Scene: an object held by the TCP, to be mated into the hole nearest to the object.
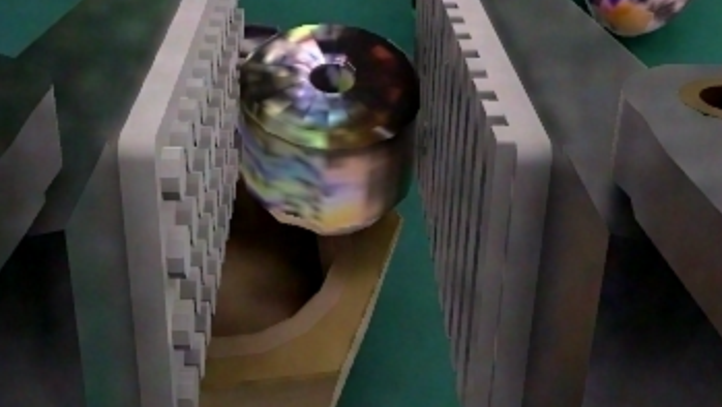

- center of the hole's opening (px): [223, 232]
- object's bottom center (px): [326, 192]
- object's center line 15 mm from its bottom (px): [331, 90]
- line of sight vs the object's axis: 43°
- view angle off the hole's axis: 28°
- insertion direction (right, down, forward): [-0.13, 0.47, 0.88]
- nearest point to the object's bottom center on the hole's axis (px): [223, 220]
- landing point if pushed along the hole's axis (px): [323, 204]
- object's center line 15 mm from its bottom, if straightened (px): [340, 114]
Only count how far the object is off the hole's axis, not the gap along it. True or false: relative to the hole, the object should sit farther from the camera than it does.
False
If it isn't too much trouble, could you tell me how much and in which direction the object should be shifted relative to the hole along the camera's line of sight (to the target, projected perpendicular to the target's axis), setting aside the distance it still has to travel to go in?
5 mm toward the camera
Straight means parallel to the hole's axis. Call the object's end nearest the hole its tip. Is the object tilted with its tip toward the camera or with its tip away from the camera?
It's tilted 12° with its tip toward the camera.
